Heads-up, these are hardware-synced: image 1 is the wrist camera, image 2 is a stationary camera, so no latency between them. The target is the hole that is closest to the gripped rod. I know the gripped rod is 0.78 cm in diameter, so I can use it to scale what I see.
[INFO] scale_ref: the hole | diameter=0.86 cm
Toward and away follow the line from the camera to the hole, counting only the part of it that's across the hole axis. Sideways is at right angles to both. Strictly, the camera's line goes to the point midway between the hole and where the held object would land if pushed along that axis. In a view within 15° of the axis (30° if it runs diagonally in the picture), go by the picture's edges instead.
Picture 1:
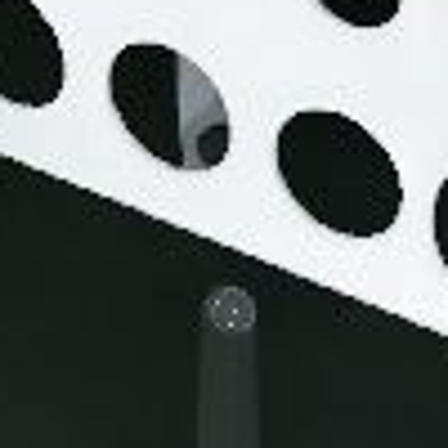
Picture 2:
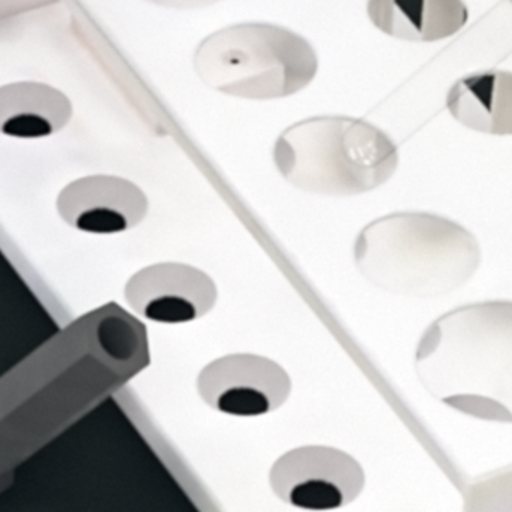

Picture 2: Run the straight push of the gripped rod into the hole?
Yes. It's lined up and straight, so guide it straight in.
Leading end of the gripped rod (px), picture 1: [228, 305]
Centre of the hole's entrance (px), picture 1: [221, 147]
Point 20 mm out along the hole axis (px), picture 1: [223, 184]
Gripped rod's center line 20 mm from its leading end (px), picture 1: [228, 361]
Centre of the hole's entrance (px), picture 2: [117, 338]
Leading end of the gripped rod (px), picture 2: [354, 153]
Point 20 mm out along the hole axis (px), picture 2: [177, 292]
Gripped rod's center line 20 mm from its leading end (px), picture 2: [418, 99]
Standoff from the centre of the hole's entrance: 75.8 mm
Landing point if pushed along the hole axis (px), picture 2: [117, 335]
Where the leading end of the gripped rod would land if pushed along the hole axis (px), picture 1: [218, 146]
